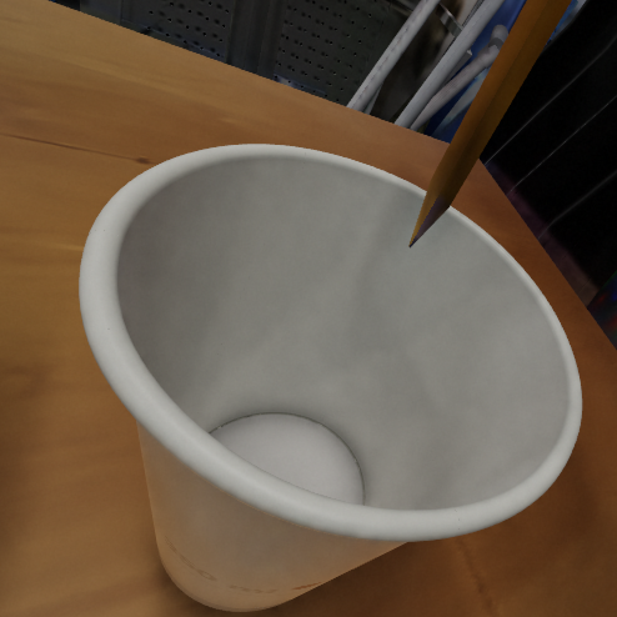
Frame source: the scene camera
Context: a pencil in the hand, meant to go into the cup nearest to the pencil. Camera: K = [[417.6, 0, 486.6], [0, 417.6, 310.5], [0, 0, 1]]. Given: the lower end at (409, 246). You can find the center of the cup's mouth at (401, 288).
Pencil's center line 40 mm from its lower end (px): (511, 65)
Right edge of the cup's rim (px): (572, 387)
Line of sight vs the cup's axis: 52°
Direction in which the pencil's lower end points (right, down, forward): [-0.52, 0.65, 0.56]
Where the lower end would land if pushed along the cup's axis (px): (407, 250)

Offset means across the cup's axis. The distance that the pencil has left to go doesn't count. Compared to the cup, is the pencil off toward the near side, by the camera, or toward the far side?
Toward the far side, 12.5 mm.

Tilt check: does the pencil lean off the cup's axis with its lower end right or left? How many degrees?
Right, 1°

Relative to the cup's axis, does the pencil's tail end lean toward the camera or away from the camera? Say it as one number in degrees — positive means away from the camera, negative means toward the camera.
0
